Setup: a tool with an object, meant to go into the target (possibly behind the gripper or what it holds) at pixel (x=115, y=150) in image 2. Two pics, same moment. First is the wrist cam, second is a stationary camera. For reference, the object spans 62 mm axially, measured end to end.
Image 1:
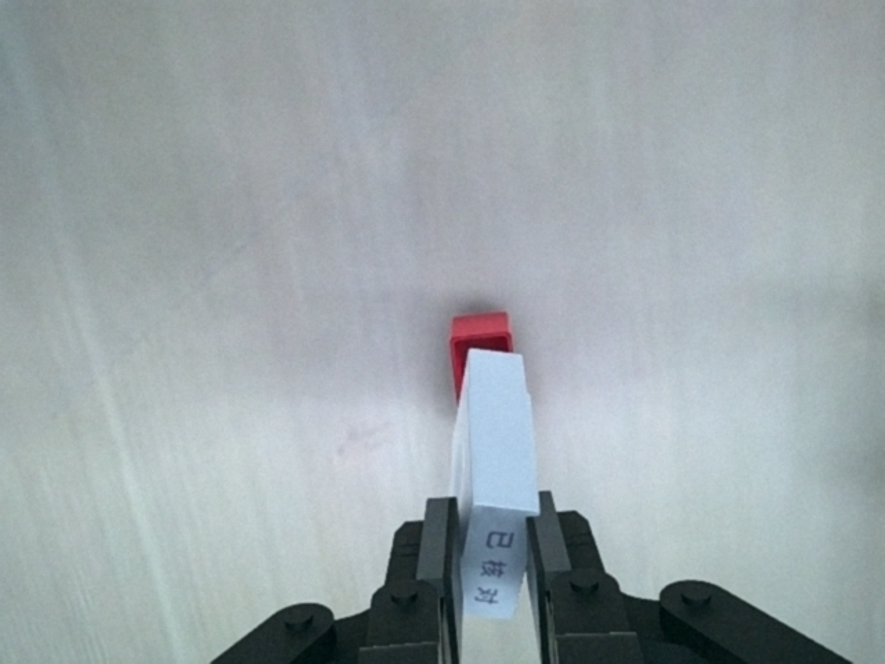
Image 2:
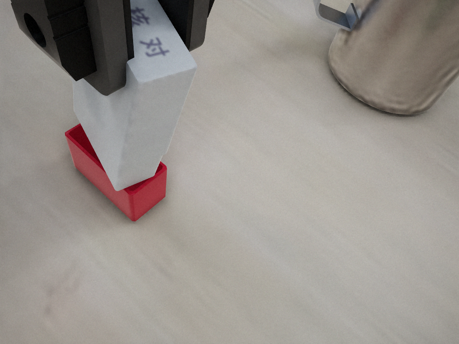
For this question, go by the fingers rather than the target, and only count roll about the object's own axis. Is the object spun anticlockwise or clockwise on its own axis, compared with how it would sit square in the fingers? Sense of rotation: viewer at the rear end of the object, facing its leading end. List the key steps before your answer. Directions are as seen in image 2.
Across its leading end, its midline runs from (93,149) to (133,135)
Square in the fingers, that would run from (96,153) to (131,132)
So it's rolled about 13° clockwise
=> Clockwise
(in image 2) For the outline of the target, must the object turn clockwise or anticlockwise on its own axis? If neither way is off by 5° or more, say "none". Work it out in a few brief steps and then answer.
Across its leading end, its midline runs from (93,149) to (133,135)
Matched to the target, that would run from (97,153) to (130,131)
So it's rolled about 15° clockwise
=> Anticlockwise
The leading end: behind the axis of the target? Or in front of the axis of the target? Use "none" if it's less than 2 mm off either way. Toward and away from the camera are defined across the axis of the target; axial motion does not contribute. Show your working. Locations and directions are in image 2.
Image 2: leading end at (114,142), target at (115,150)
Image 1: leading end at (485,402), target at (486,395)
Let g be the gap along the axis, d the offset away from image 2's camera, and s the offset to the right in image 2
s ≈ -0.1 mm
In image 2 it looks 2.8 mm out along the axis: 0.59 g + 0.81 d = 2.8
In image 1 it looks 2.1 mm out along the axis: 0.36 g - 0.81 d + 0.46 s = 2.1
Solving: g = 5.2 mm, d = -0.3 mm
=> none
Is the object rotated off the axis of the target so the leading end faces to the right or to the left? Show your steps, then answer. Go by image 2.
Leading end at (114,142)
50 mm back along its center line: (128,49)
If it were straight, that would be at (97,20)
The difference has a component of 26.3 px to the right
At about 4.2 px/mm, that's 26.3 / 4.2 = 6.3 mm
Its rear end leans asin(6.3 / 50) = 7° that way, so its leading end points to the left
=> Left
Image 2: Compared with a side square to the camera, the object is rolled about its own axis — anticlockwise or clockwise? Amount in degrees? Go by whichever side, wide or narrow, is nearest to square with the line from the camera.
33° anticlockwise
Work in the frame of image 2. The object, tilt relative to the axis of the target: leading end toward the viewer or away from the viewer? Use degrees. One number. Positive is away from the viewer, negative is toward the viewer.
11
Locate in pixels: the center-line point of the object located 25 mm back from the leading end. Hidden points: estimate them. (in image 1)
(488,458)
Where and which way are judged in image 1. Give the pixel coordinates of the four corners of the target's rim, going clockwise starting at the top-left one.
(452,340), (507,334), (519,448), (466,453)
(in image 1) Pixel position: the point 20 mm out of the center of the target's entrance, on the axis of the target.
(487,422)
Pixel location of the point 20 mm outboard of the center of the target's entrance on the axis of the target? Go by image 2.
(110,113)
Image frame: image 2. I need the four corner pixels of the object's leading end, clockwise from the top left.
(72,109), (112,97), (155,175), (116,191)
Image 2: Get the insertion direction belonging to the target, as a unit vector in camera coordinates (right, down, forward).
[-0.16, 0.54, 0.82]
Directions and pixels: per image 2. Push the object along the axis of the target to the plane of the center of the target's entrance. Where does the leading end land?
(115,150)
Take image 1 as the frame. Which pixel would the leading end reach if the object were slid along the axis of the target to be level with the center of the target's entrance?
(485,396)
